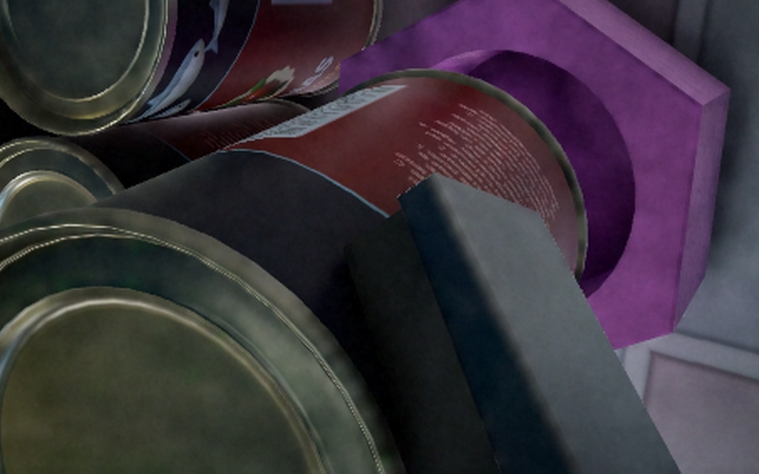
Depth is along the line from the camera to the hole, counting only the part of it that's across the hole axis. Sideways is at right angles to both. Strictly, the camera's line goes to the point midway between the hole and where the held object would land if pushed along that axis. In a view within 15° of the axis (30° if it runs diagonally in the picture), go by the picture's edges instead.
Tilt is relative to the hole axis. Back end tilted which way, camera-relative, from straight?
Toward the camera.
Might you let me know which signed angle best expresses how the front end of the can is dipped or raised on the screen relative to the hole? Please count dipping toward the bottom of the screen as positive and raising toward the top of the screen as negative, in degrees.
-7°
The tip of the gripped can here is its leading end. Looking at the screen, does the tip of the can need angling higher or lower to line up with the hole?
Lower
